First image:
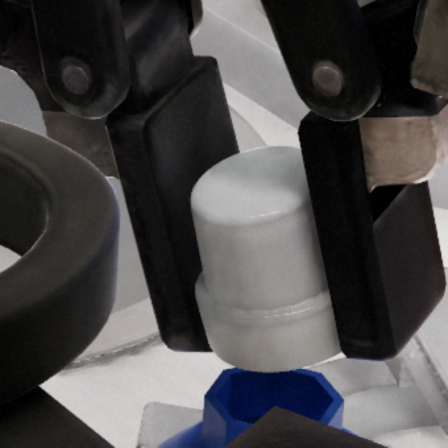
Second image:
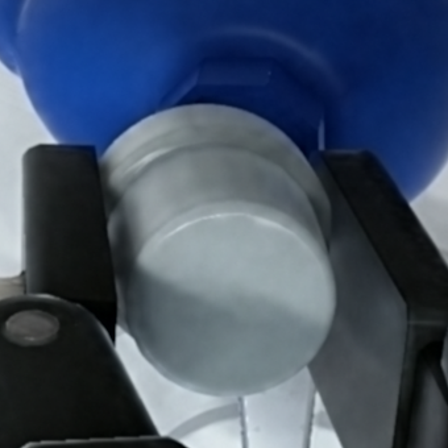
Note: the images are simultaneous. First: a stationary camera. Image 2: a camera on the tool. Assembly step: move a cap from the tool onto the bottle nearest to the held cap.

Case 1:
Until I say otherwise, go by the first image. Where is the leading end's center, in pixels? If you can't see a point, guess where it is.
[295, 321]
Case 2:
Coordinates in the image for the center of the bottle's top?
[274, 397]
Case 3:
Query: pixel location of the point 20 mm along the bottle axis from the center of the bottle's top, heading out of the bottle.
[282, 275]
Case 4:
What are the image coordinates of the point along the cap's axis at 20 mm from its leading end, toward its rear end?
[263, 203]
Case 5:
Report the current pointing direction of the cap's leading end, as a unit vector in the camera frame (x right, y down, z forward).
[0.22, 0.84, 0.50]
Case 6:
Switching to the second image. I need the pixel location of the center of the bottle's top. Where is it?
[234, 161]
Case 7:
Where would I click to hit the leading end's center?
[200, 218]
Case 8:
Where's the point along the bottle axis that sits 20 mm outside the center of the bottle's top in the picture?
[212, 247]
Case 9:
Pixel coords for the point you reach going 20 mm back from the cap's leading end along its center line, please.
[224, 288]
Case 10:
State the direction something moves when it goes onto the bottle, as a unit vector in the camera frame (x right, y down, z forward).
[0.26, -0.38, 0.89]
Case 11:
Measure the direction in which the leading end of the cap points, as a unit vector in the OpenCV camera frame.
[0.04, -0.24, 0.97]
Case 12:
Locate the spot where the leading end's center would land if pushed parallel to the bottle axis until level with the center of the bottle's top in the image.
[214, 164]
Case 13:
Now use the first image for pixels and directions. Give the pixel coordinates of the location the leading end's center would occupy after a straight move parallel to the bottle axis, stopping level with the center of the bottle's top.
[289, 399]
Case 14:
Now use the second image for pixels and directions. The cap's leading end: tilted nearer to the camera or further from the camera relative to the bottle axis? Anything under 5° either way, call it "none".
further
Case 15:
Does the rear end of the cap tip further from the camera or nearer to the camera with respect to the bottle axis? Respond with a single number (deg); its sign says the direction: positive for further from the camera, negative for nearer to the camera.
-12
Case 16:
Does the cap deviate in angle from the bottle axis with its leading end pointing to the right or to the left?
left
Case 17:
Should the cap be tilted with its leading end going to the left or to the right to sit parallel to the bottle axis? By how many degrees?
right, 11°
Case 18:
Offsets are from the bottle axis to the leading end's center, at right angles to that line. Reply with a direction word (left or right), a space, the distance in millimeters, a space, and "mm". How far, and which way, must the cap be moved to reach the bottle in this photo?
right 2 mm
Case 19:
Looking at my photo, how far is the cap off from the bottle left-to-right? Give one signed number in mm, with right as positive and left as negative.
-2 mm
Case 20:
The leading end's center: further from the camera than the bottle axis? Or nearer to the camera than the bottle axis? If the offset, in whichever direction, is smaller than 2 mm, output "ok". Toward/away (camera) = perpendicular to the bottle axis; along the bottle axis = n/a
ok
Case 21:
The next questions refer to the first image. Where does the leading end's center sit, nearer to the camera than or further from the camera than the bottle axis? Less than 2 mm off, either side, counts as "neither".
neither
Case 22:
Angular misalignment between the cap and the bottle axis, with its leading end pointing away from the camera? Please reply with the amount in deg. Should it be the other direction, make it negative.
4
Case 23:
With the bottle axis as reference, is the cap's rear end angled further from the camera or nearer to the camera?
nearer
